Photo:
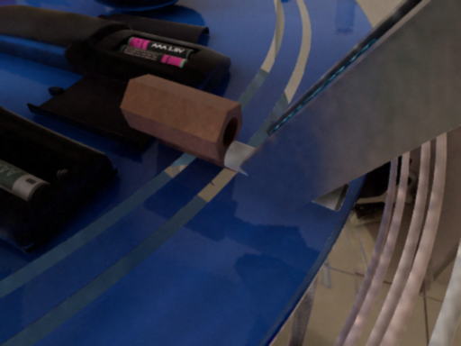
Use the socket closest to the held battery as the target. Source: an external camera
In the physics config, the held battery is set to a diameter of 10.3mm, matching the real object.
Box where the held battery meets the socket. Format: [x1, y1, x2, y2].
[170, 70, 300, 200]
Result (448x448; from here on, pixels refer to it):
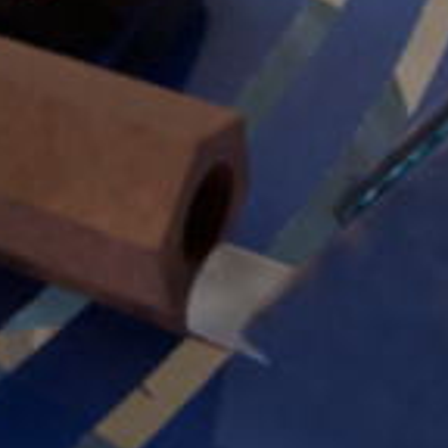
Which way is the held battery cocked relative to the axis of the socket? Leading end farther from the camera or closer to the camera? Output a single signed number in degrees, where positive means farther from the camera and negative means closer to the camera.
-1
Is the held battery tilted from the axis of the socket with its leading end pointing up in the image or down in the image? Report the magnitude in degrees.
Up, 1 degree
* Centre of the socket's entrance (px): [208, 214]
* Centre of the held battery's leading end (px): [198, 283]
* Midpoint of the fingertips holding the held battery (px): [385, 323]
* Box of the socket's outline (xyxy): [181, 161, 232, 266]
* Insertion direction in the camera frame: [-0.89, -0.35, 0.31]
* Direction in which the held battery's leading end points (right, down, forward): [-0.89, -0.36, 0.29]
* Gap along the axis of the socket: 2 mm
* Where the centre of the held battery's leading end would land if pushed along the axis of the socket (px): [183, 278]
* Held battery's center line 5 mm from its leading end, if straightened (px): [240, 299]
